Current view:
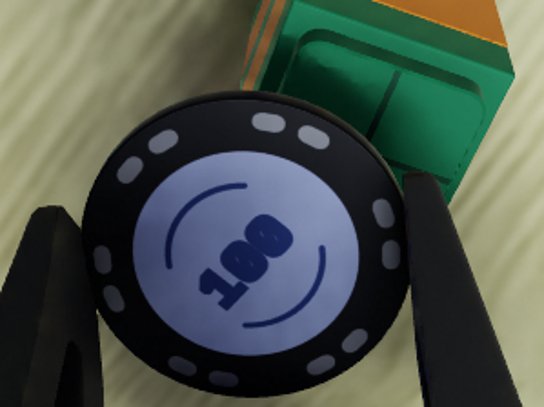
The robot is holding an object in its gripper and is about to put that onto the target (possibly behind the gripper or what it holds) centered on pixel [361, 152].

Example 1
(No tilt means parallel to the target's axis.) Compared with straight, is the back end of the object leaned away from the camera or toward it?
Toward the camera
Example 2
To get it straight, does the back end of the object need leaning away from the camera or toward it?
Away from the camera
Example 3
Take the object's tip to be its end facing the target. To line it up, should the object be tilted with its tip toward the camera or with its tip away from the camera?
Tilt it 8° with its tip toward the camera.
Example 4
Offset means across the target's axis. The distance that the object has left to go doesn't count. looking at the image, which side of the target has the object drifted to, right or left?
left
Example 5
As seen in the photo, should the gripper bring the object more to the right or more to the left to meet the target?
It should bring it more to the right.
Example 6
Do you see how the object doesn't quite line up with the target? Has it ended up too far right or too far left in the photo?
It's ended up too far left.
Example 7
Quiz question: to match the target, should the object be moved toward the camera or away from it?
Toward it
